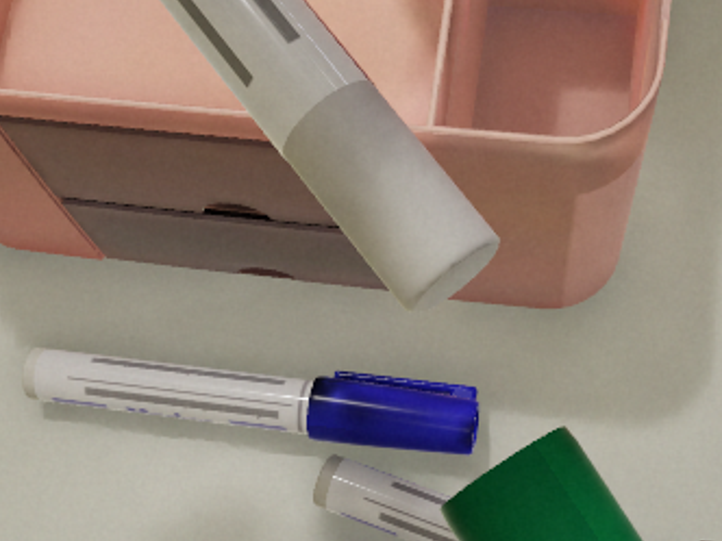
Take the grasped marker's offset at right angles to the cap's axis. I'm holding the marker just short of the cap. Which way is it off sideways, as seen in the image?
Right.

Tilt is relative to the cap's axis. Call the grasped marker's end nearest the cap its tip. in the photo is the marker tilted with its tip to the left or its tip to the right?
right

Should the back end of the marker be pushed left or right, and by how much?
Right, 4°

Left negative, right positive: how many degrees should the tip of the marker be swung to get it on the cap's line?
-4°
